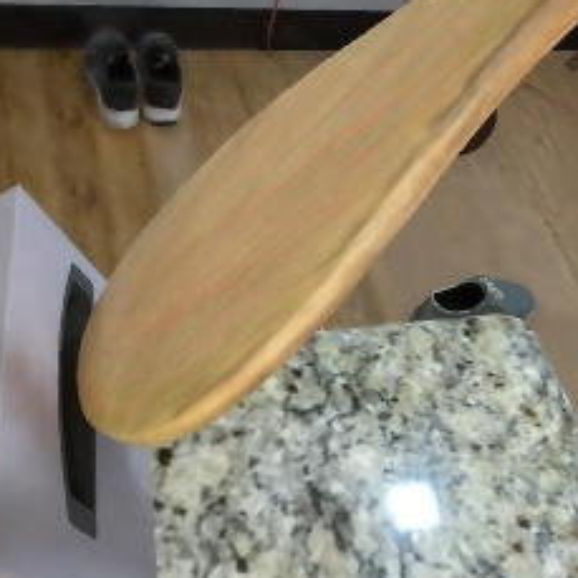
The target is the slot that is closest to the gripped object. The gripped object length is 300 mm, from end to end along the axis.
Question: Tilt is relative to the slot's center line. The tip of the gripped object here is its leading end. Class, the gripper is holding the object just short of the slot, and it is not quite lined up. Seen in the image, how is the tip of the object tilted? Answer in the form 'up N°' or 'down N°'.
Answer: down 12°
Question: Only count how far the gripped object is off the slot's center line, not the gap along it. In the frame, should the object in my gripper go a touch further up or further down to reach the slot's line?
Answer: up
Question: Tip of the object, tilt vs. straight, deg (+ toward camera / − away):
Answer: -11°
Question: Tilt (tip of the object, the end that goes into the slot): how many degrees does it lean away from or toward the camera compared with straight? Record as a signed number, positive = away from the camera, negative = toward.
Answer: 11°
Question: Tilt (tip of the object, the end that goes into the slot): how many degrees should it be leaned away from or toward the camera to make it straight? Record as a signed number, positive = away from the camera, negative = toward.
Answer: -11°
